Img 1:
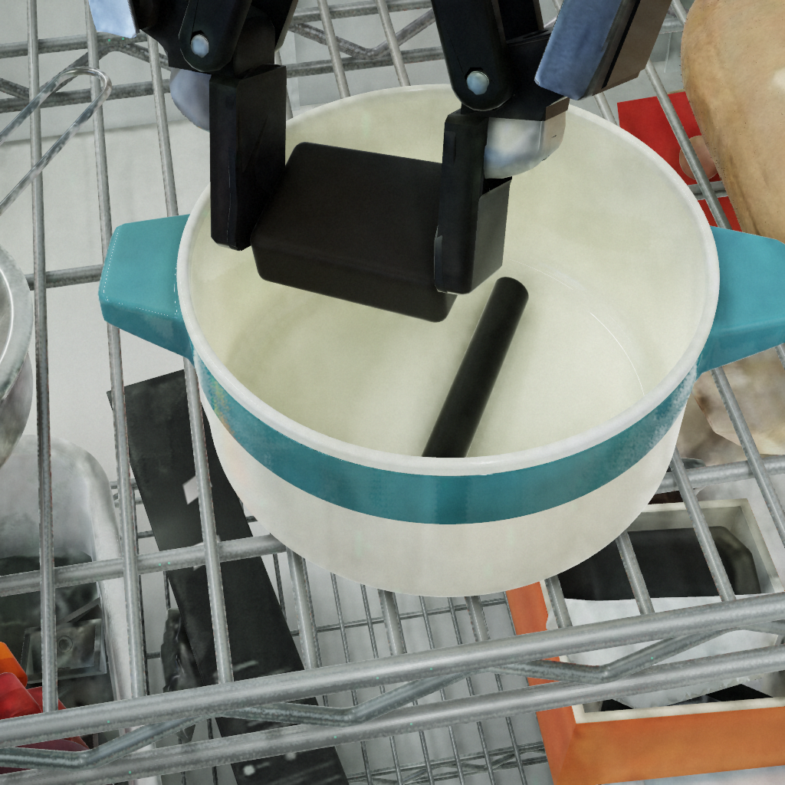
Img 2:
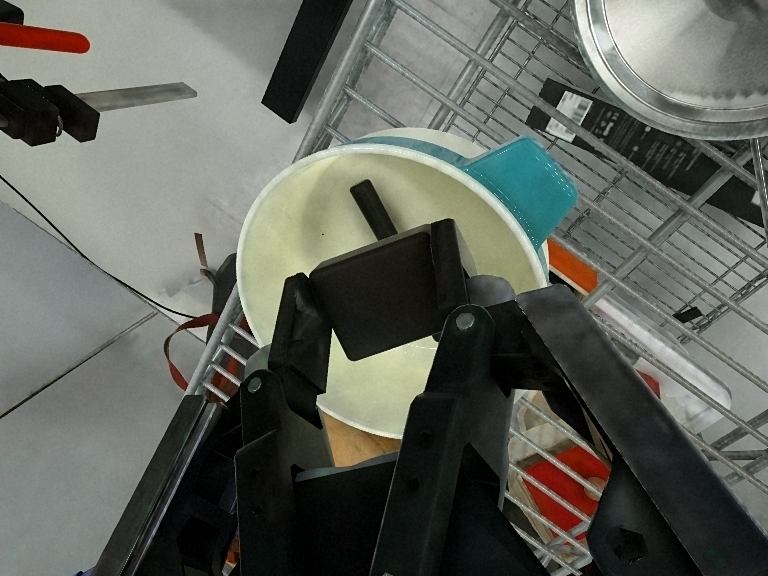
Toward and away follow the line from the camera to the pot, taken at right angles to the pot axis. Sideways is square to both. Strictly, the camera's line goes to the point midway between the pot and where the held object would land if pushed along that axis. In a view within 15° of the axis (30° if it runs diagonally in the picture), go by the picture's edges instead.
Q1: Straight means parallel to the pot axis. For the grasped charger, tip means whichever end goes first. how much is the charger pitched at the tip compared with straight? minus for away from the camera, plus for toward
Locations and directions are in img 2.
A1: -5°
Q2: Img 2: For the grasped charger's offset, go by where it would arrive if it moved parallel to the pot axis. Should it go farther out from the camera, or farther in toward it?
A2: Farther out from the camera, 17.5 mm.
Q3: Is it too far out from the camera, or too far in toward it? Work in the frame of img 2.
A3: Too far in toward the camera, 17.5 mm.
